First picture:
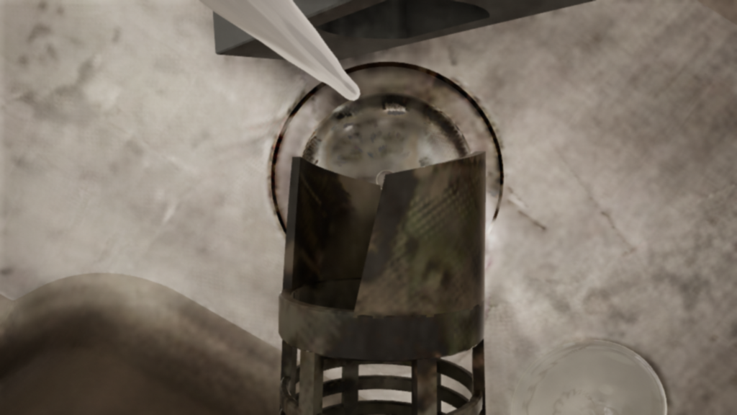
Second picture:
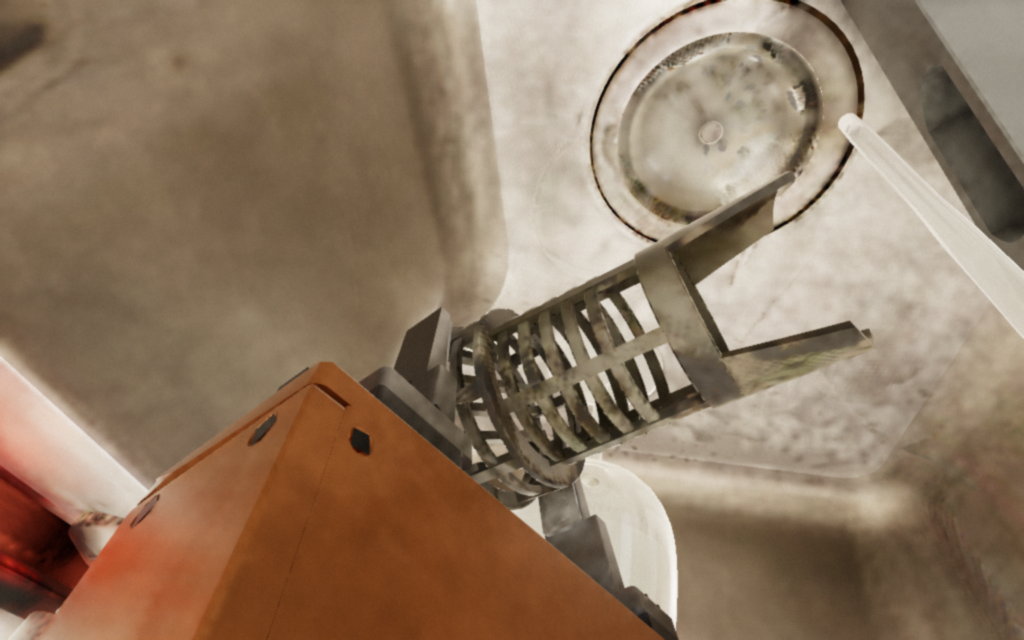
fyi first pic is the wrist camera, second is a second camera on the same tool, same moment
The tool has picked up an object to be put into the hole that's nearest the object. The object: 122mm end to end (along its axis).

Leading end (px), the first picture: [382, 154]
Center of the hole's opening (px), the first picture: [400, 22]
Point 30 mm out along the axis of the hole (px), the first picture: [400, 122]
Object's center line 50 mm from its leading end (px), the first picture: [380, 347]
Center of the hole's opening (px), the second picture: [967, 155]
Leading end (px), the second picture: [833, 255]
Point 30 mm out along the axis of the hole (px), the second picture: [843, 207]
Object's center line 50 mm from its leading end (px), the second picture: [660, 334]
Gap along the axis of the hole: 38 mm
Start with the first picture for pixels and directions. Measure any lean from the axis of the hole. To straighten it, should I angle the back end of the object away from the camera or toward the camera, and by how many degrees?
Away from the camera, 9 degrees
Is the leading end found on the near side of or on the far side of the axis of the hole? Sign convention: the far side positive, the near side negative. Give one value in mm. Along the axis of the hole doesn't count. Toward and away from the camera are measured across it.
-29
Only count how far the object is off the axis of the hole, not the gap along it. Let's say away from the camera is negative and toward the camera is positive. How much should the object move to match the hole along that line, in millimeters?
-29 mm
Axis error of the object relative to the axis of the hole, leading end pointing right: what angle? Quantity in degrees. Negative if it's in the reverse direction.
1
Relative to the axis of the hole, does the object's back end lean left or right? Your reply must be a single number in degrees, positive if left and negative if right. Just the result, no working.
1
